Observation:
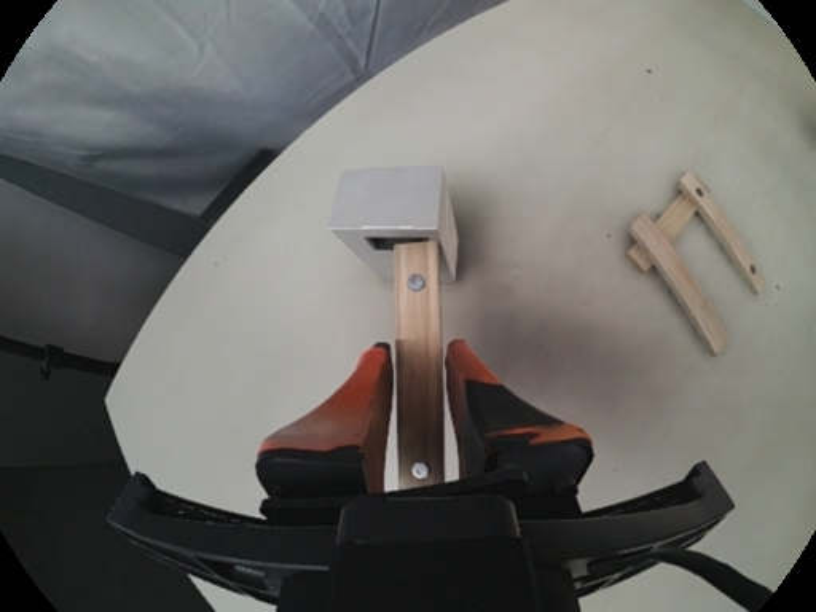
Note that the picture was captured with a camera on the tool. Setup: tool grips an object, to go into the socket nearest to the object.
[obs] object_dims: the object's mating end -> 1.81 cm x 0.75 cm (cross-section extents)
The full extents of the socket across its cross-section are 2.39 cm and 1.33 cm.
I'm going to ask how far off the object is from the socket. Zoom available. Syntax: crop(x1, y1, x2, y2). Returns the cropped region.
crop(320, 200, 520, 400)
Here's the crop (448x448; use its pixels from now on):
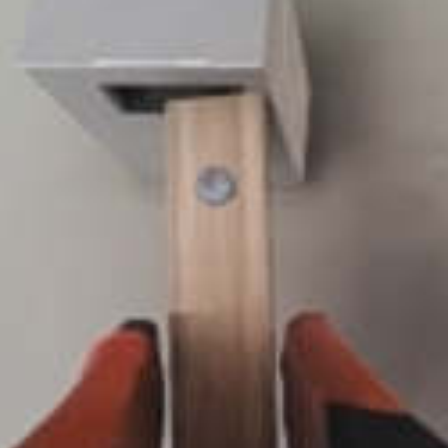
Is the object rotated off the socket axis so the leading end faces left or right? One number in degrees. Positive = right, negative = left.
-8
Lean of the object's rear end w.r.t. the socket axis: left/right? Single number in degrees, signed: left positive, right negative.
-8
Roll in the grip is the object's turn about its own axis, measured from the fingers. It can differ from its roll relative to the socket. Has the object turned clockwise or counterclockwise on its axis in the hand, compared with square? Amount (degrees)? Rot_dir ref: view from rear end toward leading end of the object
Counterclockwise, 10 deg
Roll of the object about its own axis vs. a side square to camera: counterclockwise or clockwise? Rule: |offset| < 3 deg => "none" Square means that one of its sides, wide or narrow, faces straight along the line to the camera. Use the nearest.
Counterclockwise
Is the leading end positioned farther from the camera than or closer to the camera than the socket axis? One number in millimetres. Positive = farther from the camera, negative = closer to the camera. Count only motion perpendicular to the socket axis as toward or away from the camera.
-4
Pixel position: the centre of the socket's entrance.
[177, 100]
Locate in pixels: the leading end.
[216, 103]
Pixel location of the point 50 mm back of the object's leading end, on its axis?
[224, 366]
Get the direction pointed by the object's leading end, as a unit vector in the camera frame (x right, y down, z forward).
[-0.02, -0.98, 0.21]
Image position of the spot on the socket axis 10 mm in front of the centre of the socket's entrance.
[171, 147]
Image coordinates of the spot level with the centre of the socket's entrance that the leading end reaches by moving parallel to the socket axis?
[217, 96]
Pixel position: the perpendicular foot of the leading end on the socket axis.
[176, 106]
